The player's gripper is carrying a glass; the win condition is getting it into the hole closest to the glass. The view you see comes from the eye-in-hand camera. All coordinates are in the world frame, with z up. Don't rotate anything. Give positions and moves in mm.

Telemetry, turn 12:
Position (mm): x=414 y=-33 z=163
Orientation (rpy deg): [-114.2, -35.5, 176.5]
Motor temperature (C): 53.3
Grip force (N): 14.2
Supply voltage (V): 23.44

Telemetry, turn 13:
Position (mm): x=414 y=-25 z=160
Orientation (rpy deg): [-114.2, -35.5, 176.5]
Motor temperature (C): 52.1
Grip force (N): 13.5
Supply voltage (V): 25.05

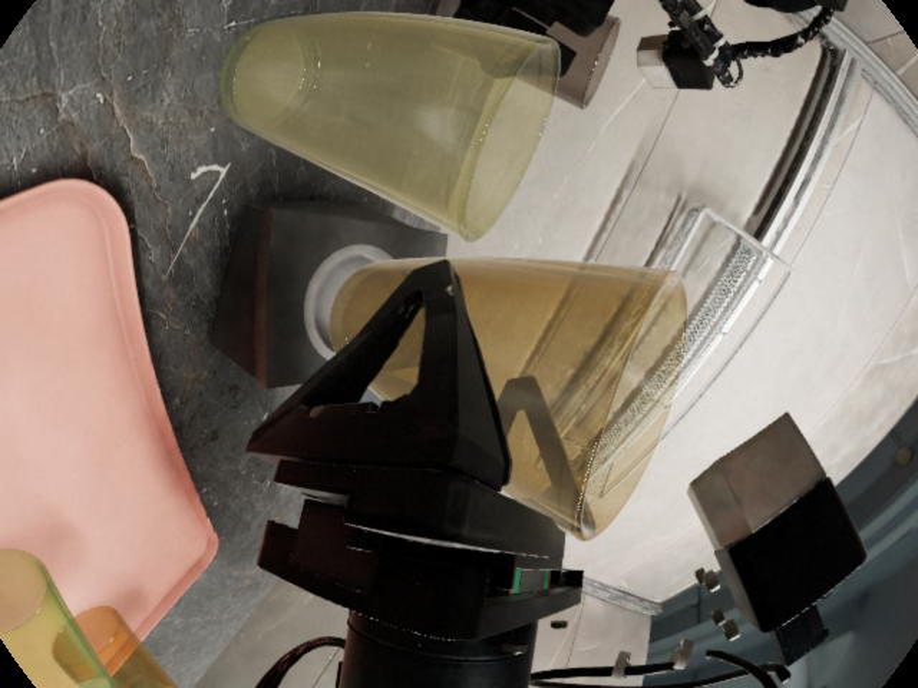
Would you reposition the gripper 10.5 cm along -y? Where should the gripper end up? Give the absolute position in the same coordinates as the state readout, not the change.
x=414 y=-130 z=160

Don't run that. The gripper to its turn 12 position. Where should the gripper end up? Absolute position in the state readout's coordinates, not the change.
x=414 y=-33 z=163
